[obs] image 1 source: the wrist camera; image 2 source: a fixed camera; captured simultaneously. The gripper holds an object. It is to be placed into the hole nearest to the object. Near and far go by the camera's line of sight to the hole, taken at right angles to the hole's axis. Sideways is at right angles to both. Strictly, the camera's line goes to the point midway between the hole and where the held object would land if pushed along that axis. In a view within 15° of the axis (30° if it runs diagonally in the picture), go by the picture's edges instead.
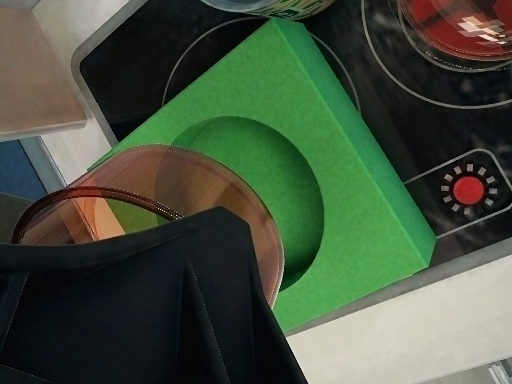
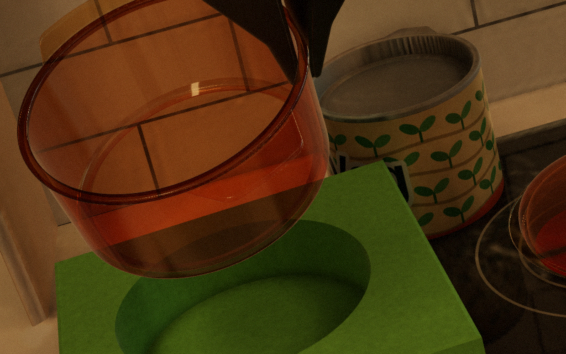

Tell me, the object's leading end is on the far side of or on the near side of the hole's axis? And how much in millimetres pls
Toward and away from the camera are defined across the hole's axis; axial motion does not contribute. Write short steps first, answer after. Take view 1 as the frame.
View 1: leading end at (181, 240), hole at (233, 210)
View 2: leading end at (202, 177), hole at (241, 292)
Let g be the gap along the axis, d the offset away from view 1's camera, and s the offset downward in view 1
s ≈ -0.2 mm
In view 1 it looks 21.9 mm out along the axis: 0.5 g + 0.86 d = 21.9
In view 2 it looks 36.2 mm out along the axis: 0.84 g + 0.03 d - 0.53 s = 36.2
Solving: g = 43.0 mm, d = 0.5 mm
Answer: Far side, 0.5 mm
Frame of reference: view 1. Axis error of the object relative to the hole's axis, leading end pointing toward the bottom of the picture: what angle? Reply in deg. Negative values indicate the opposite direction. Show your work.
Leading end at (181, 240)
10 mm back along its center line: (169, 255)
If it were straight, that would be at (166, 248)
The difference has a component of 7.8 px toward the bottom of the picture
At about 2.84 px/mm, that's 7.8 / 2.84 = 2.7 mm
Its back end leans asin(2.7 / 10) = 16° that way, so its leading end points toward the top of the picture
Answer: -16
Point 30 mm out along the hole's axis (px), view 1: (199, 229)
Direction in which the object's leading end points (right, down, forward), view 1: [0.30, -0.49, 0.82]
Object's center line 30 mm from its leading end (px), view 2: (169, 107)
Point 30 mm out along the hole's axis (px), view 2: (215, 213)
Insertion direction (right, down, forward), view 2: [0.25, 0.85, 0.47]
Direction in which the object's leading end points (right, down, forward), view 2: [0.27, 0.67, 0.70]
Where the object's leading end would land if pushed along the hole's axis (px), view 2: (240, 292)
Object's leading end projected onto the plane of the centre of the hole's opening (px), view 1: (232, 210)
